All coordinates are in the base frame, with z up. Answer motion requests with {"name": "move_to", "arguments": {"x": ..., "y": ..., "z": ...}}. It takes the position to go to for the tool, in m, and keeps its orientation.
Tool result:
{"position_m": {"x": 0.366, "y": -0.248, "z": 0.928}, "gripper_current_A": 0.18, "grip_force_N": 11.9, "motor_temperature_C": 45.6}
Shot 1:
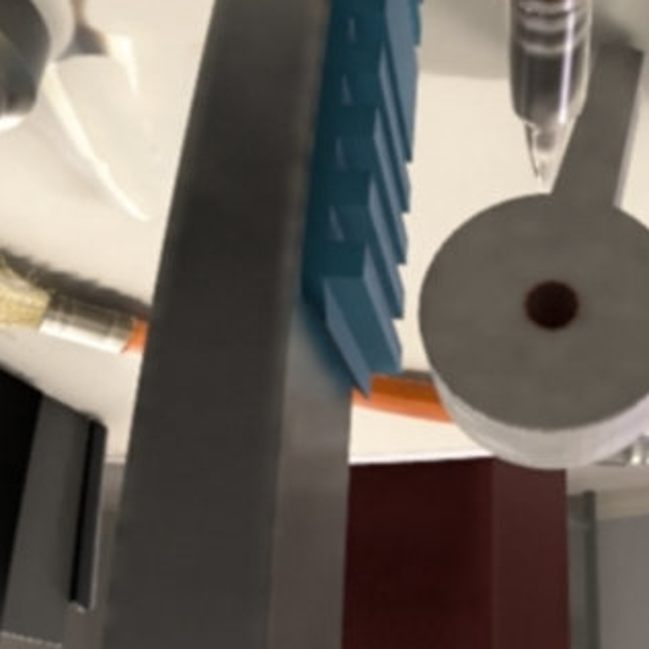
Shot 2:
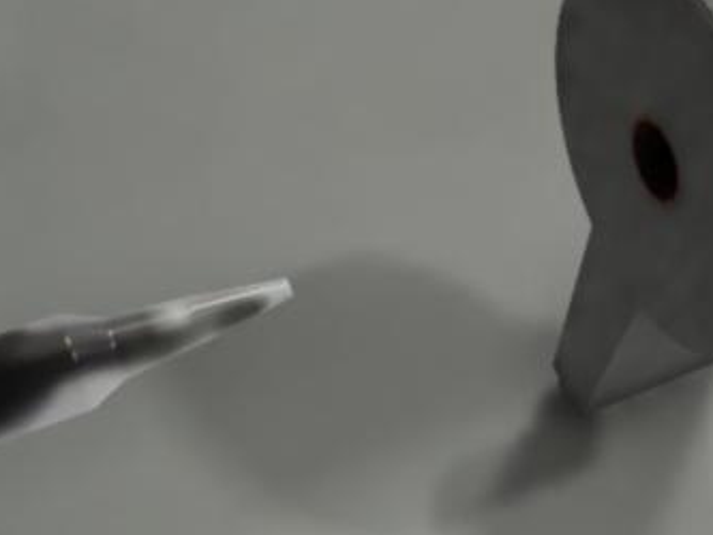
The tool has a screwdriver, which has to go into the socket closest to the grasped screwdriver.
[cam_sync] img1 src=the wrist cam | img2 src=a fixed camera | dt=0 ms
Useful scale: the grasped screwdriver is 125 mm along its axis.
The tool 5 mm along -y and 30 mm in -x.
{"name": "move_to", "arguments": {"x": 0.336, "y": -0.253, "z": 0.928}}
